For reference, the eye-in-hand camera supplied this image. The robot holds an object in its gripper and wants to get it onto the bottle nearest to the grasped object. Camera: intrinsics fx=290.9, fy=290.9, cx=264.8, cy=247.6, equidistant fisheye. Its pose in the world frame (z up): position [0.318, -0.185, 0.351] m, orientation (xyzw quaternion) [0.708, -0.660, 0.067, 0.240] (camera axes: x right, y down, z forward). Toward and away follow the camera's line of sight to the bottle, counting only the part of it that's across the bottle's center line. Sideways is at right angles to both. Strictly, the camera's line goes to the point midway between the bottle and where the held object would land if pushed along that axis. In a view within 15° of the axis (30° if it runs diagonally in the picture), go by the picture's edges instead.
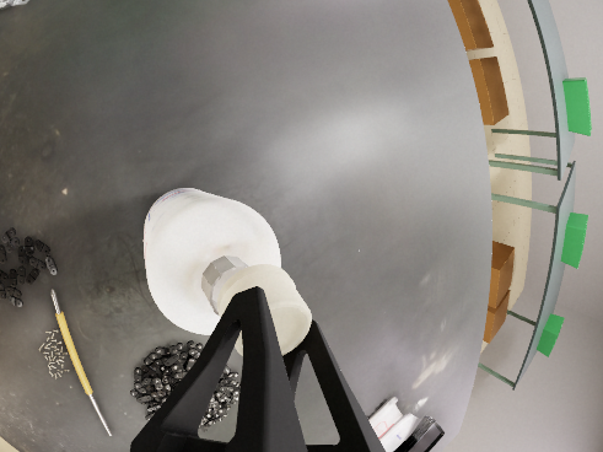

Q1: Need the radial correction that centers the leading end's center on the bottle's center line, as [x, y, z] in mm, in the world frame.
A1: [-5.0, 2.8, 0.0]

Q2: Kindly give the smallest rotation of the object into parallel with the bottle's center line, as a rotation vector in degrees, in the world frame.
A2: [1, 15, 0]

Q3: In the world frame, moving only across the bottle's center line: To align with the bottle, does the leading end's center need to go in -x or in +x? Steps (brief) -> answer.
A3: Move right ≈ -5.5 mm, along [0.69, -0.73, 0.00]
Move away from the camera ≈ 1.8 mm, along [-0.73, -0.69, 0.00]
x: -5.5 × 0.69 + 1.8 × -0.73 = -5.1 mm
Answer: -x

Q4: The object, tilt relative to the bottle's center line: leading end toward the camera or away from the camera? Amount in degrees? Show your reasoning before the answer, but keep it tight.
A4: If it were straight, the object would be seen about 34° from end-on
It's seen about 44° from end-on
Its rear end leans 44 - 34 = 10° away from the camera, so its leading end points toward the camera
Answer: Toward, 10°

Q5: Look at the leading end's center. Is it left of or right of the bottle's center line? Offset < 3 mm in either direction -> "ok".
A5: Right

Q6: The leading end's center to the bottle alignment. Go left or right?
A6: Left

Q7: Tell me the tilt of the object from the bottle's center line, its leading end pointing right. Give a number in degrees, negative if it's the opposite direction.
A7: 11

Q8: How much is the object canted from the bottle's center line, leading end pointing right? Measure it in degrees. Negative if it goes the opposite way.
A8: 11

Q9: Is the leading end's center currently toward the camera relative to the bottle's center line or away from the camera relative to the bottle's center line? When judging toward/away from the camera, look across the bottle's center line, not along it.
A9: Toward

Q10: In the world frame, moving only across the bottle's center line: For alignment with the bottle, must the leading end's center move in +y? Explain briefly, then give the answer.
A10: Move right ≈ -5.5 mm, along [0.69, -0.73, 0.00]
Move away from the camera ≈ 1.8 mm, along [-0.73, -0.69, 0.00]
y: -5.5 × -0.73 + 1.8 × -0.69 = 2.8 mm
Answer: Yes

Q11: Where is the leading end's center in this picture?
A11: [255, 298]

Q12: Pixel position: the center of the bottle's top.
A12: [238, 294]

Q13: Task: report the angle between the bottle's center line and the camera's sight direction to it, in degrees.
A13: 31°

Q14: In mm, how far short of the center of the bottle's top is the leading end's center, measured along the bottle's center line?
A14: 16.6 mm

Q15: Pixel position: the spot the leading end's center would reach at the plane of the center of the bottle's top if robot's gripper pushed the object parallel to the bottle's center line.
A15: [243, 285]
